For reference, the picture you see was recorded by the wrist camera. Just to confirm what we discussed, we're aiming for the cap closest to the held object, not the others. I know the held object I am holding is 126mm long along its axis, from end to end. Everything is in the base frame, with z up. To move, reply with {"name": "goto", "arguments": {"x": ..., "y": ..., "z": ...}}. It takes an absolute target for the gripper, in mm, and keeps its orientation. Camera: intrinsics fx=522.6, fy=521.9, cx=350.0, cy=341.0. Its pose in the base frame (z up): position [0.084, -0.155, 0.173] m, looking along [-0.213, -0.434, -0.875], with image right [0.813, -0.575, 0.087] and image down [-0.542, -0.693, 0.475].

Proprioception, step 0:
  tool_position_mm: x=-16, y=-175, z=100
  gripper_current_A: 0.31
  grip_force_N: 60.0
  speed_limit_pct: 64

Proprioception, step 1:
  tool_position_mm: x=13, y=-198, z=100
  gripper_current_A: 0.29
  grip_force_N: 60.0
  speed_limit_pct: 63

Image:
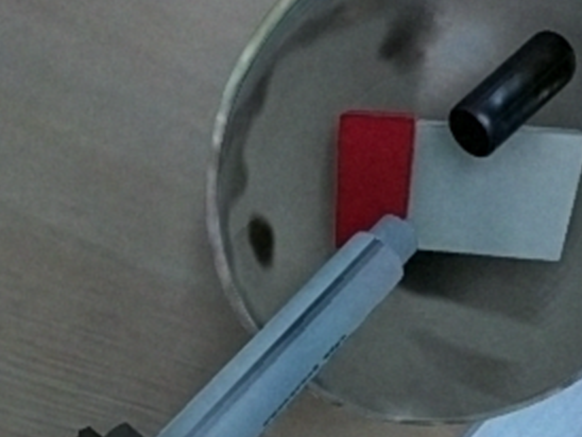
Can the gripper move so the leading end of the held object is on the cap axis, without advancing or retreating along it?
{"name": "goto", "arguments": {"x": 13, "y": -192, "z": 99}}

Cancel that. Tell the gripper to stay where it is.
{"name": "goto", "arguments": {"x": 13, "y": -198, "z": 100}}

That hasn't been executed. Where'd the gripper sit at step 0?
x=-16, y=-175, z=100
